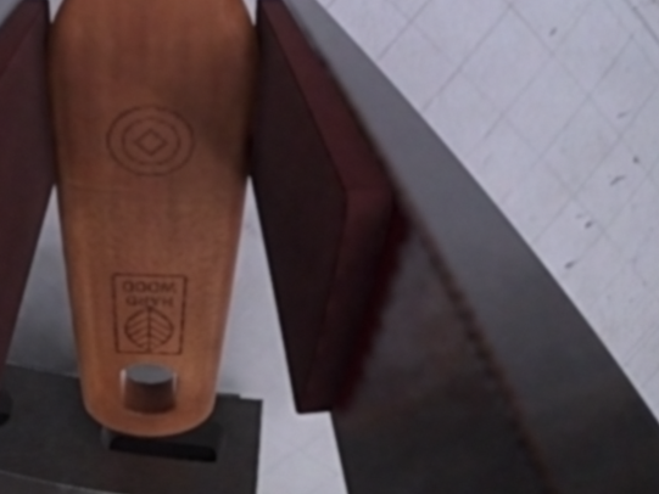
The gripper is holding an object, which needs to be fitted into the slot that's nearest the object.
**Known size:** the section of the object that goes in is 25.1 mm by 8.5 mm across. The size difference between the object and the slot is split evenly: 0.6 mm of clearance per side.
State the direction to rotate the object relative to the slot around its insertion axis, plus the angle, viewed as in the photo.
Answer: clockwise, 6°
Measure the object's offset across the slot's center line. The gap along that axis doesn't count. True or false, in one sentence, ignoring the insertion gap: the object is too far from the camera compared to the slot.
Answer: True, it is too far from the camera.
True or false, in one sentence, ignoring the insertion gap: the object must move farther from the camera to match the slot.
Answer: False, it must not move farther from the camera.
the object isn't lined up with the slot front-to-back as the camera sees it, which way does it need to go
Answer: forward, toward the camera
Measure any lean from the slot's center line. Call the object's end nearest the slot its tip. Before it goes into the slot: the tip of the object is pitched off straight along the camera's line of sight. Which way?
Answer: Toward the lens
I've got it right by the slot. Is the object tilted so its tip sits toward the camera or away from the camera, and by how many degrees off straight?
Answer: Tip toward the camera, 10°
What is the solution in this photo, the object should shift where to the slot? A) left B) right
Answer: B
